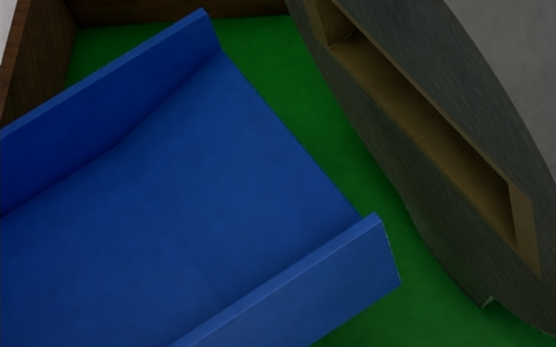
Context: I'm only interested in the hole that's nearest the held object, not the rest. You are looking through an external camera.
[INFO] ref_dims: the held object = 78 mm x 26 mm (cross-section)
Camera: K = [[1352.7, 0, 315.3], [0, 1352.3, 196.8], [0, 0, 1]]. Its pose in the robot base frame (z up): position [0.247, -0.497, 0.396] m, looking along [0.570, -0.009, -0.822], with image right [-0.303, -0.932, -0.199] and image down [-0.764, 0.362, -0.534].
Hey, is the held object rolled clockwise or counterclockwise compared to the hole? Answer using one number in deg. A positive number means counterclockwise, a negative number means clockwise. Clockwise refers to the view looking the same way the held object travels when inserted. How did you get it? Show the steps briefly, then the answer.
Across its leading end, its midline runs from (215, 41) to (392, 253)
Matched to the hole, that would run from (215, 40) to (393, 255)
So it's rolled about 1° counterclockwise
=> 1

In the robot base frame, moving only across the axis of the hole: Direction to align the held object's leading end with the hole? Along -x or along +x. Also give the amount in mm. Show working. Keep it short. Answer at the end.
Move down in the image ≈ 8.1 mm, along [-0.79, -0.21, -0.58]
Move farther from the camera ≈ 9.2 mm, along [0.56, 0.15, -0.82]
x: 8.1 × -0.79 + 9.2 × 0.56 = -1.2 mm
=> 1.2 mm -x

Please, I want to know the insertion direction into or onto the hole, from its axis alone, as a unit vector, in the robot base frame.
[0.26, -0.97, 0.00]

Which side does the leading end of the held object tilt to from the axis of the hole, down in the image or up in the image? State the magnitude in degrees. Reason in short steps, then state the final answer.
Leading end at (298, 140)
50 mm back along its center line: (110, 259)
If it were straight, that would be at (112, 262)
The difference has a component of 3.7 px up in the image
At about 4.52 px/mm, that's 3.7 / 4.52 = 0.8 mm
Its rear end leans asin(0.8 / 50) = 1° that way, so its leading end points down in the image
=> 1 degree down

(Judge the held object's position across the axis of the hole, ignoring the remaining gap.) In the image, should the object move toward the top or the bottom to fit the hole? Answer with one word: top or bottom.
bottom

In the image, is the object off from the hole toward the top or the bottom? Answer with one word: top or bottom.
top

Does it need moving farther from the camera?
Yes.

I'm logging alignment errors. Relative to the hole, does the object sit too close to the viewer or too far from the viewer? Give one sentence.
It sits too close to the viewer.

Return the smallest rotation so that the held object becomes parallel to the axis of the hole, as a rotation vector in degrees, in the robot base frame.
[-1, 0, 1]

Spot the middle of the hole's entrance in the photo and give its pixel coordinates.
(409, 108)

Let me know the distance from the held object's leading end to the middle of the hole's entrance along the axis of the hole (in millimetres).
28.1

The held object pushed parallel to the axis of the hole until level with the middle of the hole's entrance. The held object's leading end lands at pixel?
(398, 74)
